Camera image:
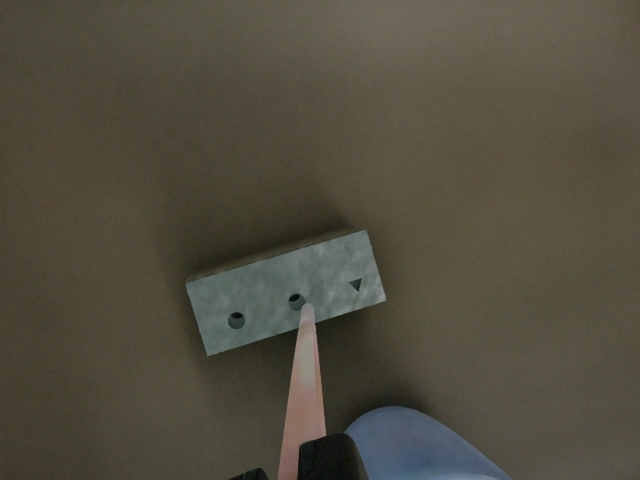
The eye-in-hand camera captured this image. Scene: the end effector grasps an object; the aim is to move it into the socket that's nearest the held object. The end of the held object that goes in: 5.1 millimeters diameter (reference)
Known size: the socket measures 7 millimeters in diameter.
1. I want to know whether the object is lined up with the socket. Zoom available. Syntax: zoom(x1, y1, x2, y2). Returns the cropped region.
zoom(250, 250, 350, 350)
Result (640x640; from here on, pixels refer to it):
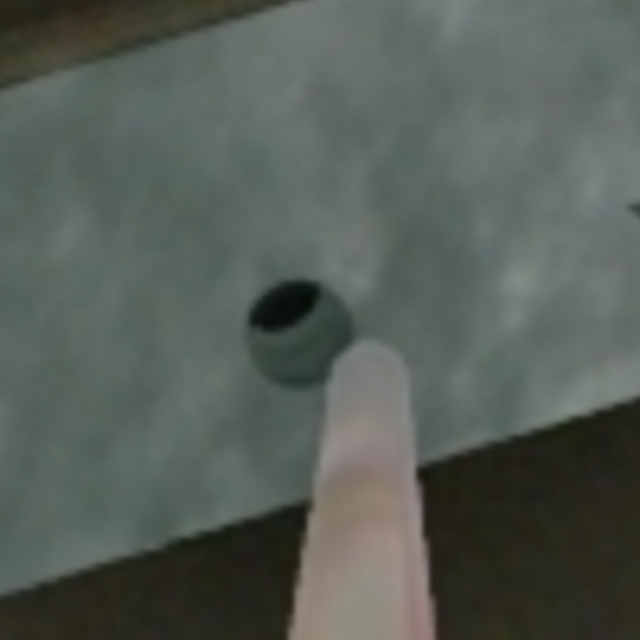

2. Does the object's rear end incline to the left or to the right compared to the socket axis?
Left

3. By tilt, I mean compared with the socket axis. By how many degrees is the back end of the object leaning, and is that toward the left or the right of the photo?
5°, toward the left.

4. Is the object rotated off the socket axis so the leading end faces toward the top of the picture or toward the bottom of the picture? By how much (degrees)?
1 degree down

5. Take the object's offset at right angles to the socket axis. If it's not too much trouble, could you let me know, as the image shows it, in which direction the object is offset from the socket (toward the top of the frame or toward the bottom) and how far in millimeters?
Toward the bottom of the frame, 1.6 mm

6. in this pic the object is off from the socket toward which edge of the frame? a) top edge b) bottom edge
b
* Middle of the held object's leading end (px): (369, 375)
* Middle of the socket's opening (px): (300, 334)
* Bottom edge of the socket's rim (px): (300, 389)
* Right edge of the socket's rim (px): (355, 333)
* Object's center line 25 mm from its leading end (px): (367, 436)
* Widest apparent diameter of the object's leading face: 73 px
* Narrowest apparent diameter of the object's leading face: 72 px
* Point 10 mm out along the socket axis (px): (312, 357)
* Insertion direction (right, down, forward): [-0.11, -0.05, 0.99]
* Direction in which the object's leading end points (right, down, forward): [-0.02, -0.04, 1.00]

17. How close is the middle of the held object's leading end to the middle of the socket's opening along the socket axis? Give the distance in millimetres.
Can't tell exactly when looking along the axis: about 1 to 30 mm. A look from the side would settle it.
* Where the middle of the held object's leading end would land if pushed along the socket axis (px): (358, 358)
